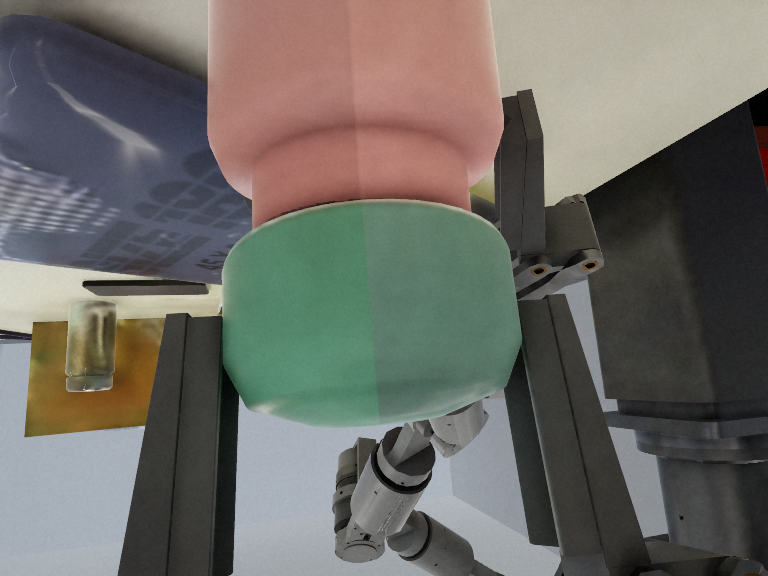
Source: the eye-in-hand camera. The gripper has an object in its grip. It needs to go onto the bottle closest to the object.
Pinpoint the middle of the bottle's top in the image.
[363, 235]

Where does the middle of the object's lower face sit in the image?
[367, 267]

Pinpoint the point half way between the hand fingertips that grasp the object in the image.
[369, 286]

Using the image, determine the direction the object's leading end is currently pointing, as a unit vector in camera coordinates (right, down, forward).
[-0.08, -0.93, 0.35]

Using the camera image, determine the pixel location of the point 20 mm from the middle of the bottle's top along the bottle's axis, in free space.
[368, 310]

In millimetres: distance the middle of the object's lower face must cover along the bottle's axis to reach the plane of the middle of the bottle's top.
8.0 mm

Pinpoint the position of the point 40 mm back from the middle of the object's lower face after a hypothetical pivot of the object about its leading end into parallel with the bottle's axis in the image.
[376, 420]

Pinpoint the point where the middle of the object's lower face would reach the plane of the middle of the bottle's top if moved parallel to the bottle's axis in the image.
[365, 239]

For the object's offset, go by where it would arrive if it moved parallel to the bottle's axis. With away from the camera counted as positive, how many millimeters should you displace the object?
-2.9 mm

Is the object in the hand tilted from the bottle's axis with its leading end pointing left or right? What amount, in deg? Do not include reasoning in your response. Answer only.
left, 1°

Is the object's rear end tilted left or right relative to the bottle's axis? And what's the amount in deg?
right, 1°

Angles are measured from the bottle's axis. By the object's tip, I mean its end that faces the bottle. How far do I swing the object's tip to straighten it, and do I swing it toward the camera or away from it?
10°, toward the camera
